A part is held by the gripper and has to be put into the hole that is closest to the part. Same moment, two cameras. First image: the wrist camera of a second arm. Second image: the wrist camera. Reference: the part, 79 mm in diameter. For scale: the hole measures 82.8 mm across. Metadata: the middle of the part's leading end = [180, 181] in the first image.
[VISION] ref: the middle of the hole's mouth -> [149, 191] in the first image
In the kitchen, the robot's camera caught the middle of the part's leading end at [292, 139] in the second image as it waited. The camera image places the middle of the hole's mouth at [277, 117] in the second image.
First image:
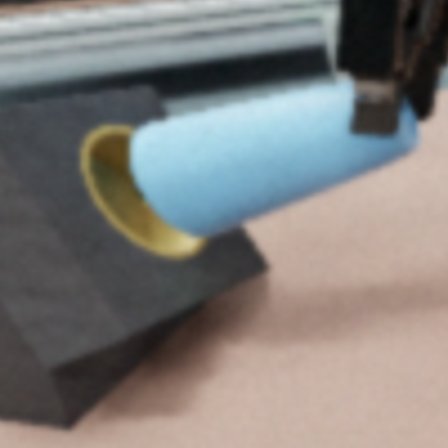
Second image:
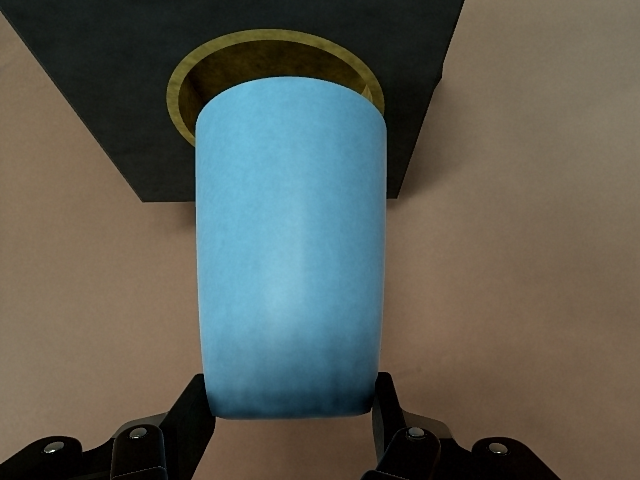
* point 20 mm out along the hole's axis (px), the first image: [192, 176]
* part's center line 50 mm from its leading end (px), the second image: [292, 251]
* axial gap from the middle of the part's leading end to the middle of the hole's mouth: 11.5 mm
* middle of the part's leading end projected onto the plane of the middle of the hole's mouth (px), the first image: [156, 189]
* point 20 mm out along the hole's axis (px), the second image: [277, 156]
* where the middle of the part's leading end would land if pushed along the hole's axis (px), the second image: [292, 117]
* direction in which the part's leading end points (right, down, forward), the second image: [-0.02, -0.94, 0.34]

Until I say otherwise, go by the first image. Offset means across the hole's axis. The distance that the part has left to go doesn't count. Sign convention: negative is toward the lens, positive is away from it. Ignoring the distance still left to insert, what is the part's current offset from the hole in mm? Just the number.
6.3

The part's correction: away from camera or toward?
Toward the camera.
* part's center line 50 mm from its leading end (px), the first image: [284, 149]

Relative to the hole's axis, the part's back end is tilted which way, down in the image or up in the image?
down

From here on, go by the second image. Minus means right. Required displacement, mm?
6.3 mm

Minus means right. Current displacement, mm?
-6.3 mm
